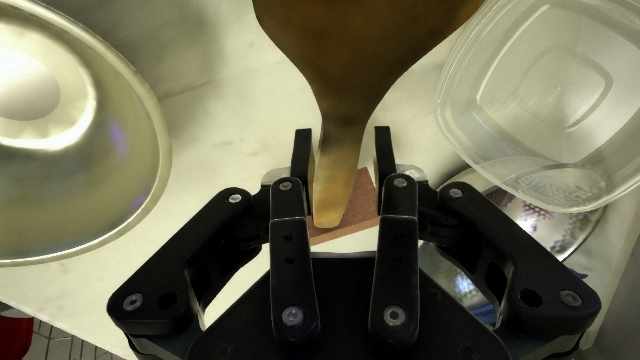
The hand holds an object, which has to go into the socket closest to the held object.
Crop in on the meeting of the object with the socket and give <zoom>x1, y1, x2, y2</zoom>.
<zoom>280, 170, 380, 270</zoom>
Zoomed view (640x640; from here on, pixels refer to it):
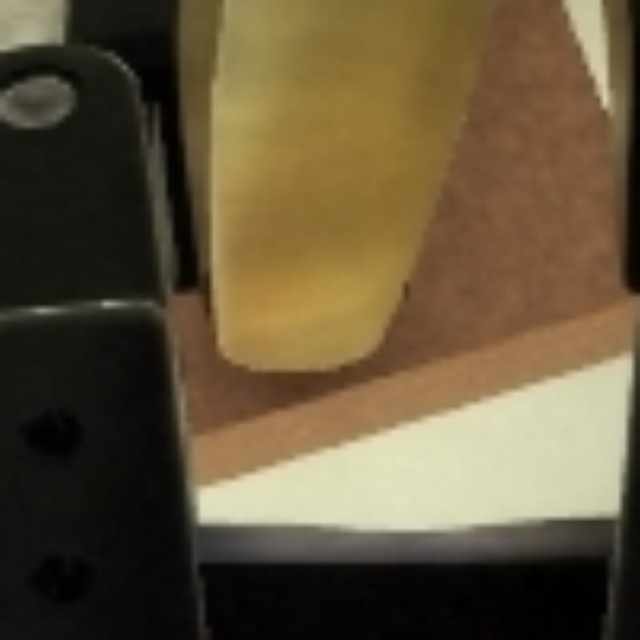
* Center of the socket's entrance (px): (304, 288)
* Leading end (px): (296, 336)
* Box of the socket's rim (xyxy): [198, 221, 409, 355]
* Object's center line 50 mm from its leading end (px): (316, 227)
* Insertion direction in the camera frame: [-0.02, 0.36, 0.93]
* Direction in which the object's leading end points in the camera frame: [-0.03, 0.34, 0.94]
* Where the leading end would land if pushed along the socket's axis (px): (295, 341)
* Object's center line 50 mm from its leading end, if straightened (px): (312, 219)
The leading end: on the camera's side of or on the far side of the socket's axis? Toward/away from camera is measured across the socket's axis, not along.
Camera's side
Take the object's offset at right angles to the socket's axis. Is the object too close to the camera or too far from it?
Too close
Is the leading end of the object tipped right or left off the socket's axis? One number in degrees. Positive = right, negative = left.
-0.7
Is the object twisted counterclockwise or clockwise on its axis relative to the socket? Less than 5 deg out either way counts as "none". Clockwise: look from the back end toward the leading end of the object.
Clockwise
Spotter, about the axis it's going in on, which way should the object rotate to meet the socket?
Counterclockwise
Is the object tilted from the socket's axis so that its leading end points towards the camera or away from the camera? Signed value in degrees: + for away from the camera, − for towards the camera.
1.0
